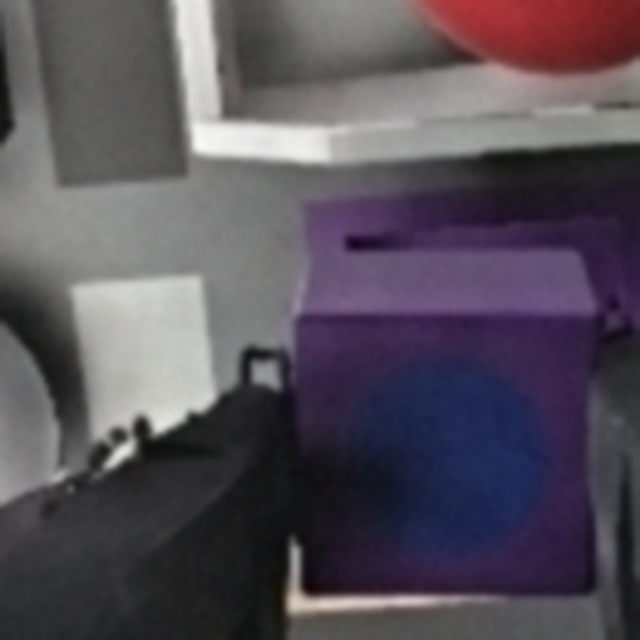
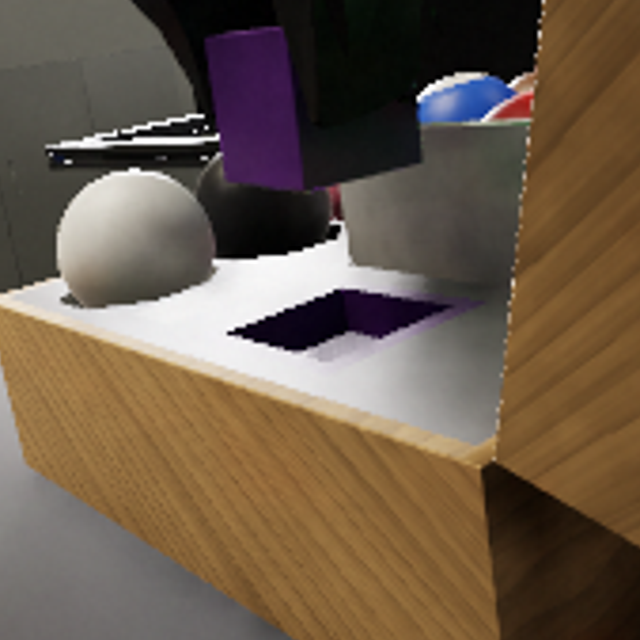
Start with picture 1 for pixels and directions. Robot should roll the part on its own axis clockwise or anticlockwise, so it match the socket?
anticlockwise
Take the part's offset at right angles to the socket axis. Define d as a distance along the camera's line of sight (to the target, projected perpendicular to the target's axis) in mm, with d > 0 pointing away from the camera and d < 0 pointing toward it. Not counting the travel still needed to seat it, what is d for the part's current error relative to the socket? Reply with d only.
-4.4
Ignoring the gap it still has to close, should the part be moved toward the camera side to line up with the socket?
No
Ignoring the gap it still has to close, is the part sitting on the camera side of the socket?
Yes
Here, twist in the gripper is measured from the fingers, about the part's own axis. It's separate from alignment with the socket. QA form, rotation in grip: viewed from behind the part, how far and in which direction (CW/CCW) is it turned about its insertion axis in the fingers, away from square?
2° CW
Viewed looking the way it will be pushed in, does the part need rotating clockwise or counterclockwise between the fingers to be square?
counterclockwise
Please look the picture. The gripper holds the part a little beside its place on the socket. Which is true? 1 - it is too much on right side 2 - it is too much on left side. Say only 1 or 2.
2
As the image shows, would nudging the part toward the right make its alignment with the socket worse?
No
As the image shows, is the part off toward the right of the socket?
No
